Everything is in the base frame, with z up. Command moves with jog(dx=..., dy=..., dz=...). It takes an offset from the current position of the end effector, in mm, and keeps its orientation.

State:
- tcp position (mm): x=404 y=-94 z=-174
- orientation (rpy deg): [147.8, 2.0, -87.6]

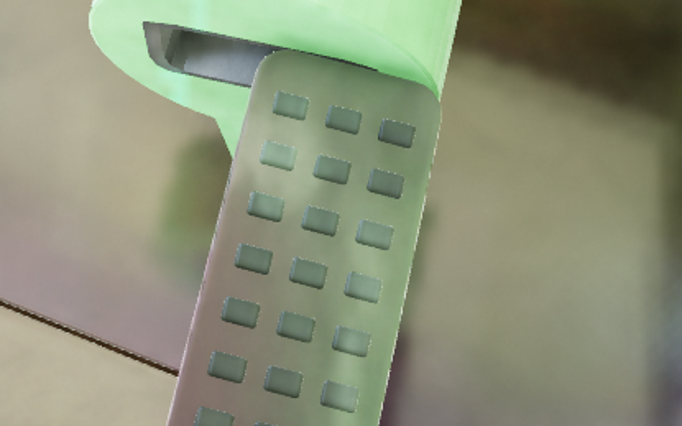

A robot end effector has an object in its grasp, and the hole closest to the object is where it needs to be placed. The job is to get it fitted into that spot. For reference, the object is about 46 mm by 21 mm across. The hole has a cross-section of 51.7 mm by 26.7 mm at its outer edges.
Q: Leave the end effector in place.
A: jog(dx=0, dy=0, dz=0)
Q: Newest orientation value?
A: [147.8, 2.0, -87.6]
